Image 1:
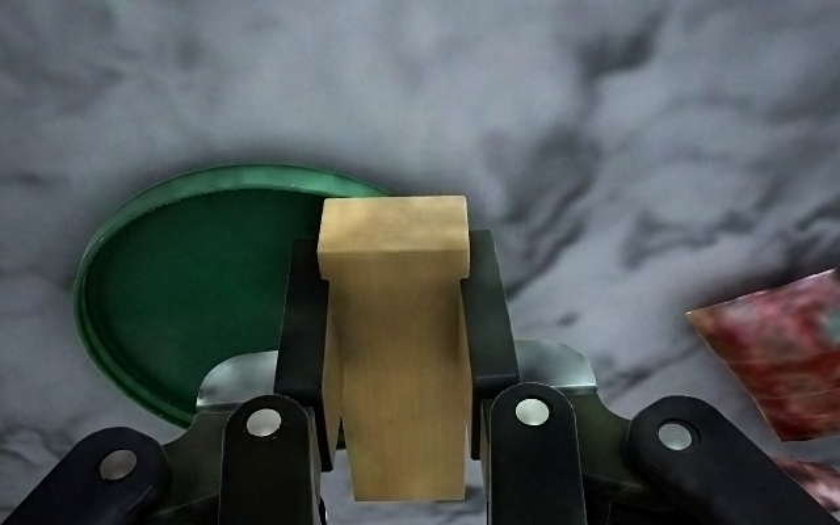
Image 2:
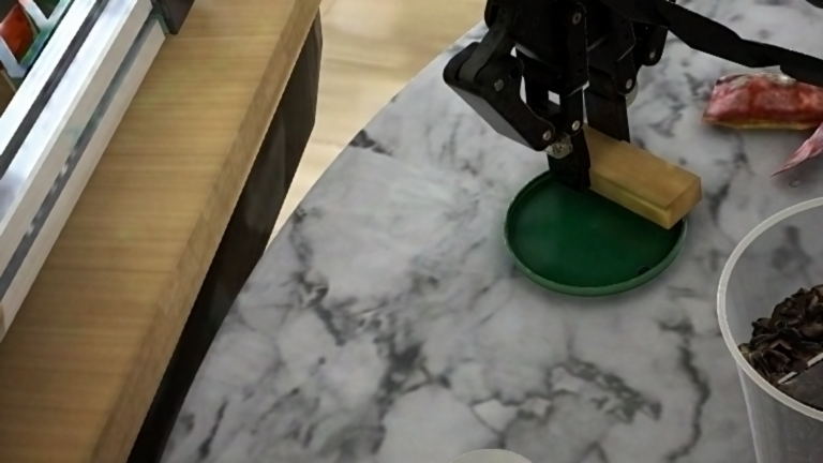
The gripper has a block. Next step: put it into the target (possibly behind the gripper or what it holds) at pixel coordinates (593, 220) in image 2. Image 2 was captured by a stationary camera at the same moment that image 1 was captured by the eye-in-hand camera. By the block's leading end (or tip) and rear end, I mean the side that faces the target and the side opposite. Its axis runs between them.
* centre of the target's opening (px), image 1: (282, 342)
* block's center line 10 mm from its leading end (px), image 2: (621, 168)
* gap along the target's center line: 2.8 mm
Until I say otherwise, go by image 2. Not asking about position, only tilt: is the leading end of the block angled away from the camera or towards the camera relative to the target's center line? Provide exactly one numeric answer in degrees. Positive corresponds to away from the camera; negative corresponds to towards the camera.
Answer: -1
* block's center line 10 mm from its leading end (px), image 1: (402, 378)
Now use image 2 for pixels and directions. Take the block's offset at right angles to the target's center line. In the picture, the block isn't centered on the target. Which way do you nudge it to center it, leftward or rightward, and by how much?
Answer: Leftward, 16.5 mm
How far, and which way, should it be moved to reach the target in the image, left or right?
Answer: 16.5 mm left
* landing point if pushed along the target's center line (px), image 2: (624, 187)
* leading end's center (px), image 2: (623, 183)
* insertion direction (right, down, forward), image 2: [0.19, 0.68, 0.71]
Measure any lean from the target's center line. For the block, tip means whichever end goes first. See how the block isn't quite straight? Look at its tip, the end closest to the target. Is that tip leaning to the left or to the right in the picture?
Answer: Right
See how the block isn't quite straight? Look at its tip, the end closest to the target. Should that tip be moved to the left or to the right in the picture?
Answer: Left
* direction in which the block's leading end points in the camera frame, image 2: [0.22, 0.70, 0.68]
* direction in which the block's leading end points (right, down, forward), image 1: [0.00, -0.67, 0.74]
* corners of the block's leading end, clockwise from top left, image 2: (549, 168), (583, 140), (703, 199), (668, 230)
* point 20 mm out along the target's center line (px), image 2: (589, 191)
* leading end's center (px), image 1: (403, 340)
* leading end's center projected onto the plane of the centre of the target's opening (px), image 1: (403, 330)
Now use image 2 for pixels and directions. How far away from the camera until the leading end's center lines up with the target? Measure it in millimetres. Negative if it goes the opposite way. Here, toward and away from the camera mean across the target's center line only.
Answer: -20.2
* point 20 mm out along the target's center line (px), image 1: (271, 421)
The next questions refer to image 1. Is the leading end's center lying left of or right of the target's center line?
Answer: right
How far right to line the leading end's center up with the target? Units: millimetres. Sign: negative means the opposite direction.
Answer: -25.3
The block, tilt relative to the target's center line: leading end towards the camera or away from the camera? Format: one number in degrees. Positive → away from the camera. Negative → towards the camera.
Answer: 2
